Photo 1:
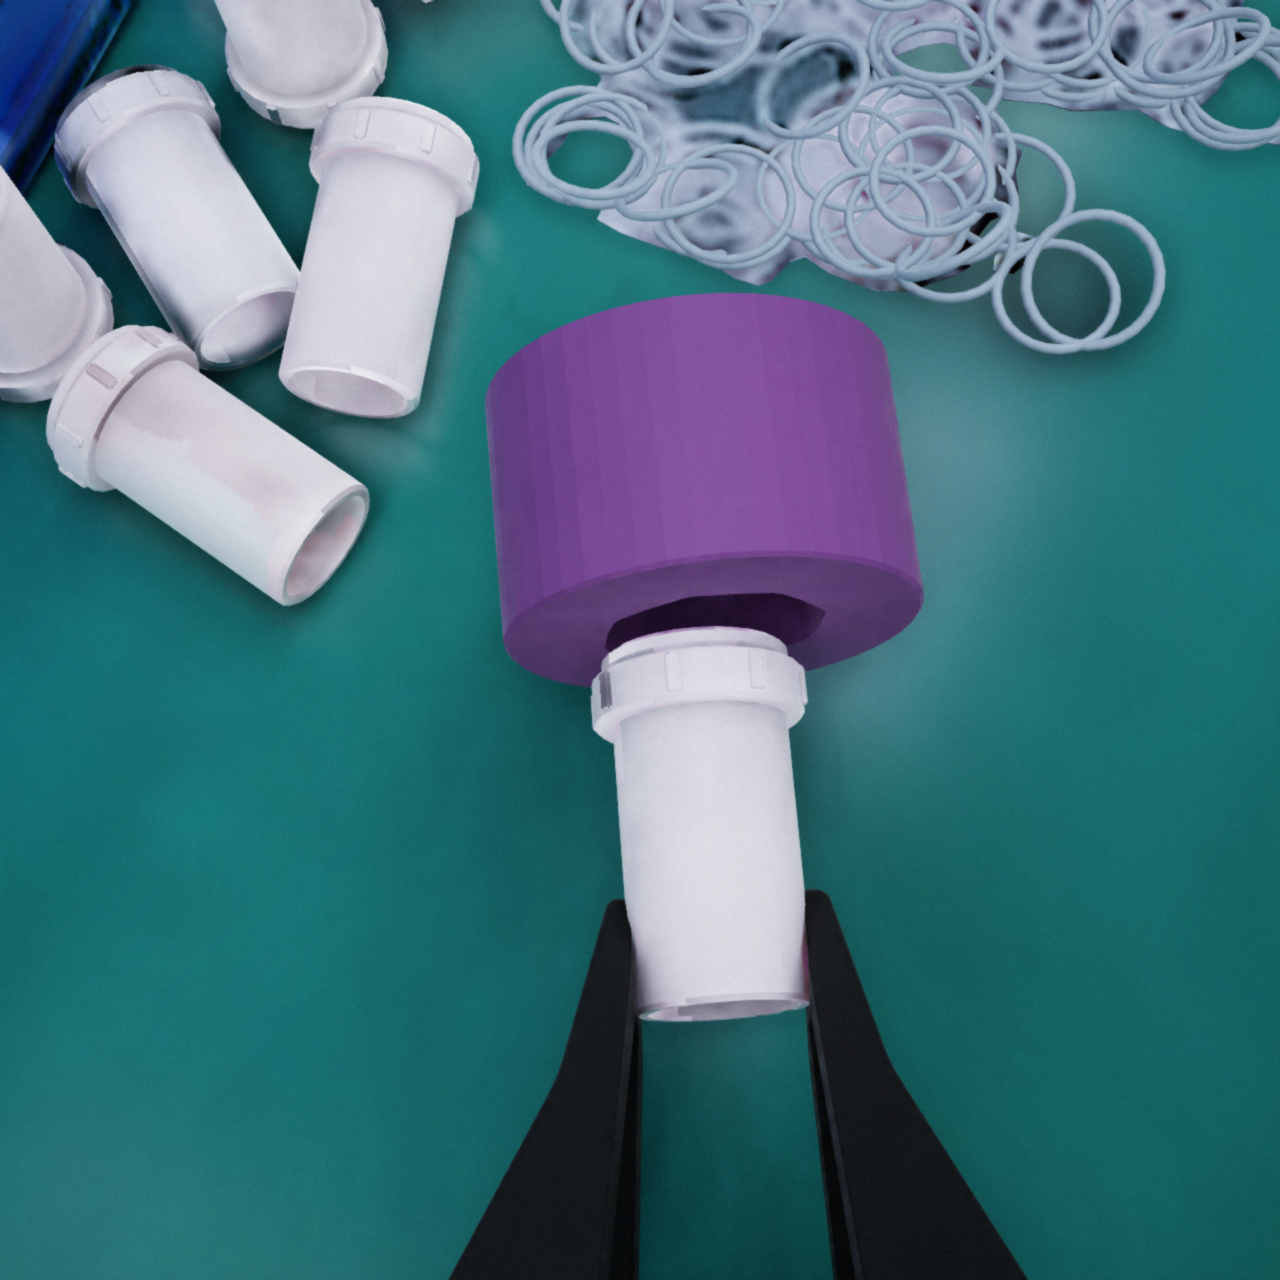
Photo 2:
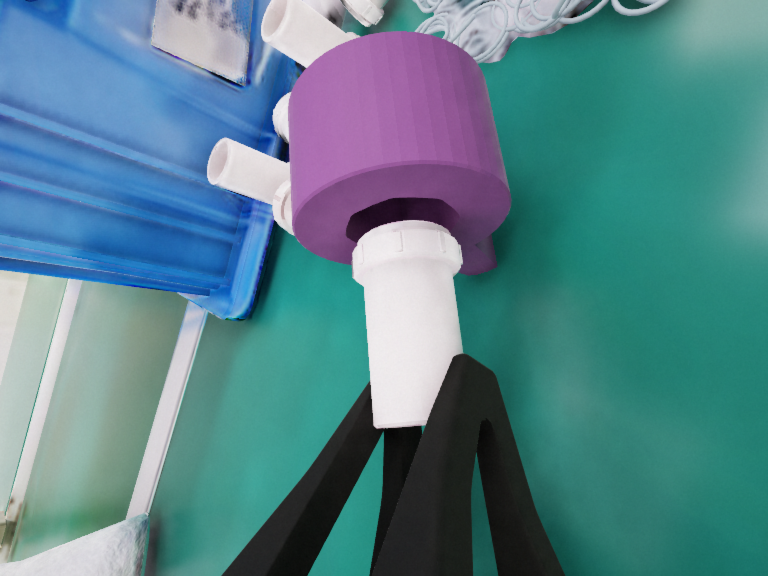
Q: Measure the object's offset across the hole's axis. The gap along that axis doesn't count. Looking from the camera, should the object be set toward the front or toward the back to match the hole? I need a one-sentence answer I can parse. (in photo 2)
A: It should be set toward the front.
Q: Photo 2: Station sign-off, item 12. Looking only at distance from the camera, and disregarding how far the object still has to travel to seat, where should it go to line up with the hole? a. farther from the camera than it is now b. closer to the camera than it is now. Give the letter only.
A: b
